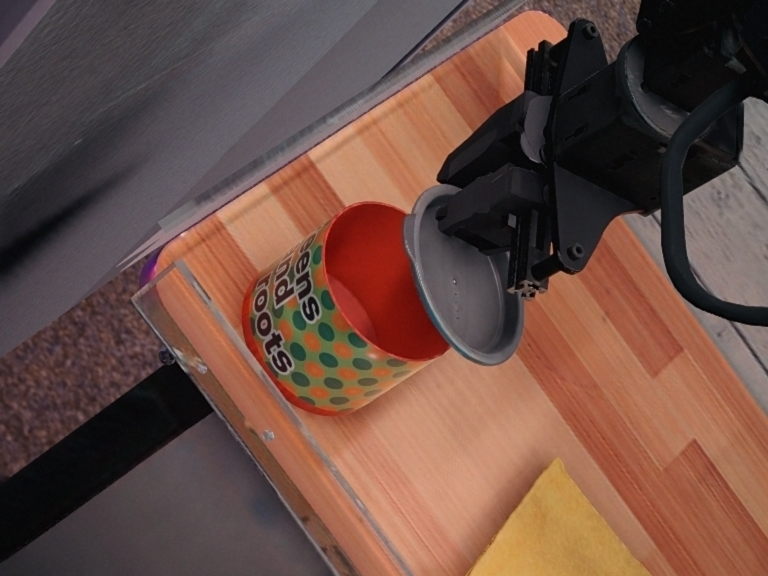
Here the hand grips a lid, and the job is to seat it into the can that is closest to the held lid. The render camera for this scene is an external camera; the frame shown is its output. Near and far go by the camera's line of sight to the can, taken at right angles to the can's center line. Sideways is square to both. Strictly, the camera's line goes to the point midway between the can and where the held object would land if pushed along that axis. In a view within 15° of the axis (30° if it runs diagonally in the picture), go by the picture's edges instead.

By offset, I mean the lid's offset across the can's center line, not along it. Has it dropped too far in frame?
Yes
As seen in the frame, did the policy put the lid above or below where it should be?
Below
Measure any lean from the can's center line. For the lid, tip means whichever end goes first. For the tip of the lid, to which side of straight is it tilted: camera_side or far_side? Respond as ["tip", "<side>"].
["tip", "camera_side"]
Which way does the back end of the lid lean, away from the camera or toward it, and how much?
Away from the camera, 11 degrees.
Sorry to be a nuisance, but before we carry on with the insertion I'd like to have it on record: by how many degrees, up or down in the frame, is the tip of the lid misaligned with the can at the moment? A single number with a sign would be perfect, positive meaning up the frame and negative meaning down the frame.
+12°
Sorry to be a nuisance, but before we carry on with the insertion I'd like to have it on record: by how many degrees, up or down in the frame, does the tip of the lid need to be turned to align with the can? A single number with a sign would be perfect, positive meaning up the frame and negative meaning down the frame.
-12°
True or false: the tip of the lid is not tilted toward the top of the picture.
False
